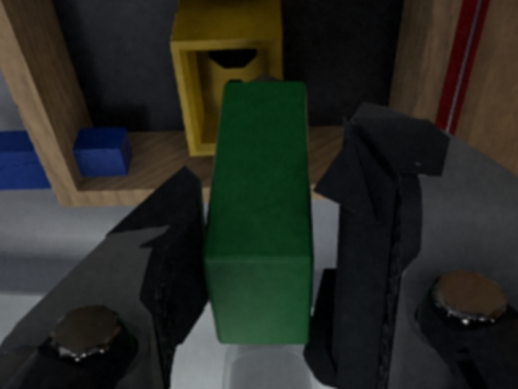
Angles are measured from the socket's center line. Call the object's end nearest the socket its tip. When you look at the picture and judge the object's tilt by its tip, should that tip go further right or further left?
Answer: The tip should go further left.

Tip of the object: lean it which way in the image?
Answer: Left

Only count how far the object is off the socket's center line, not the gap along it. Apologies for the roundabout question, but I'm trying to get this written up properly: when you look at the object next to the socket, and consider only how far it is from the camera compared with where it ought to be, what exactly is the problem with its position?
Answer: It's too close to the camera

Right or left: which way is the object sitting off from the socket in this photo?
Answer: right

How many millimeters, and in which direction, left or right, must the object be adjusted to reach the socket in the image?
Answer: 8.9 mm, left
